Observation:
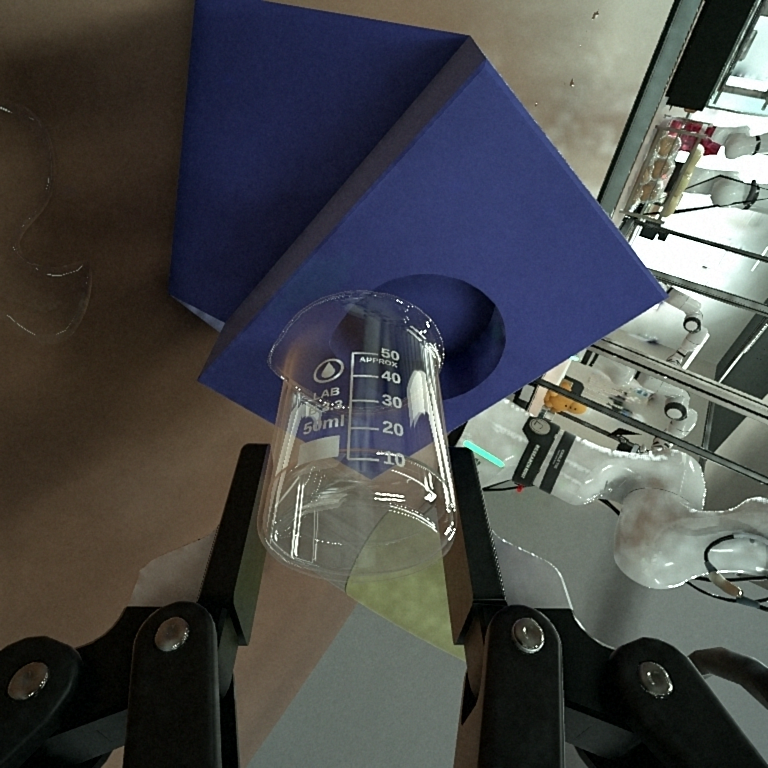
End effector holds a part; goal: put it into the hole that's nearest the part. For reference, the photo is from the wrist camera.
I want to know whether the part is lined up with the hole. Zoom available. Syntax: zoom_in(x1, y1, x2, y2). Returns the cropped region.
zoom_in(60, 190, 520, 650)
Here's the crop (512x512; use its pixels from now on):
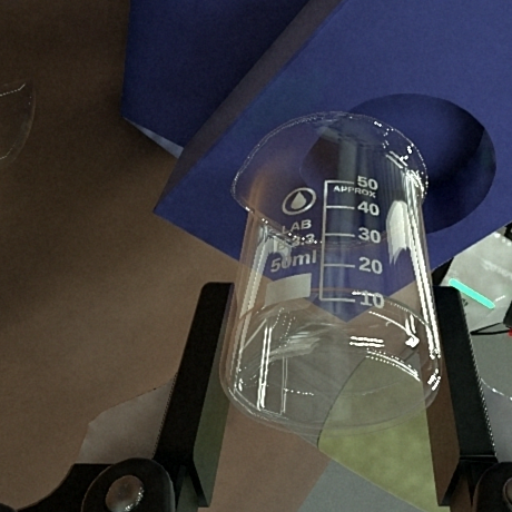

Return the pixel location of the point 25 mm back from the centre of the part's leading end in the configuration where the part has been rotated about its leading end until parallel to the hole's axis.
[320, 252]

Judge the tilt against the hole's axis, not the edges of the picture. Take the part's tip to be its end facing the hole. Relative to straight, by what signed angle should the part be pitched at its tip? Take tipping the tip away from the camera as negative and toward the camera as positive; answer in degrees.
-2°

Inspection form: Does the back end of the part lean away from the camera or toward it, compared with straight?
The back end leans 2° away from the camera.

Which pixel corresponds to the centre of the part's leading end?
[329, 184]

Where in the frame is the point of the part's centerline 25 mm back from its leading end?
[326, 255]

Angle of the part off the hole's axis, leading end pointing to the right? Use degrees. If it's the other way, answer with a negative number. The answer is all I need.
-3

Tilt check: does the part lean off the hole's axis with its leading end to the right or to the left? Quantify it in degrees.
3 degrees left

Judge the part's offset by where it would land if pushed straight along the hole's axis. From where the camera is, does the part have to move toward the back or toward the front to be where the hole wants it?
front

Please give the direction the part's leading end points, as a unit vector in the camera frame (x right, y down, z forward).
[-0.02, -0.71, 0.70]

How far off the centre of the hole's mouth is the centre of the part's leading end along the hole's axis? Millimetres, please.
4 mm

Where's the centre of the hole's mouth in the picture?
[396, 172]
